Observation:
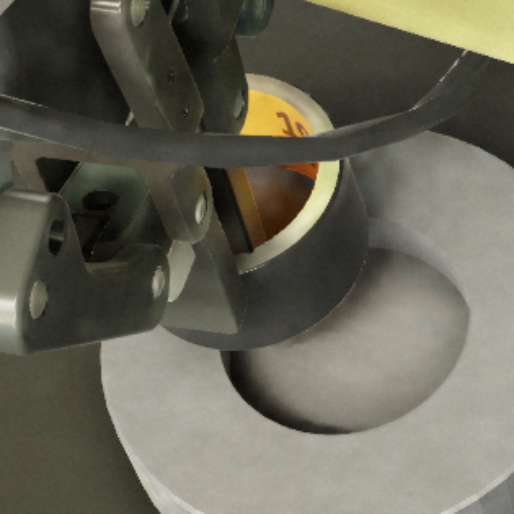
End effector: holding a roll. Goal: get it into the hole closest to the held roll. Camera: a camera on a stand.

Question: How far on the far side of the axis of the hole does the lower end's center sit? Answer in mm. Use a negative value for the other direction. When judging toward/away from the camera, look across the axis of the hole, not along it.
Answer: 22
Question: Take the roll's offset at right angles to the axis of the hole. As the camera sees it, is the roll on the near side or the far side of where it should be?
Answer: the far side
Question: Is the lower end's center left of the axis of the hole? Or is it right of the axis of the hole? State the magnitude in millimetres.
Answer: 12 mm left
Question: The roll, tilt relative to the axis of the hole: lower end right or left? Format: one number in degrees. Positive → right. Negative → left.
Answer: 1
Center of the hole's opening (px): (342, 322)
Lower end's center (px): (249, 247)
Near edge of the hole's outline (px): (378, 426)
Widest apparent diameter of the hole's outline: 254 px
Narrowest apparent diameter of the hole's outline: 213 px
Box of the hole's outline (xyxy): [218, 217, 469, 434]
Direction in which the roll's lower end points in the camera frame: [0.16, 0.56, 0.81]
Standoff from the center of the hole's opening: 2 mm
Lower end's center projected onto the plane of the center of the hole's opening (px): (251, 252)
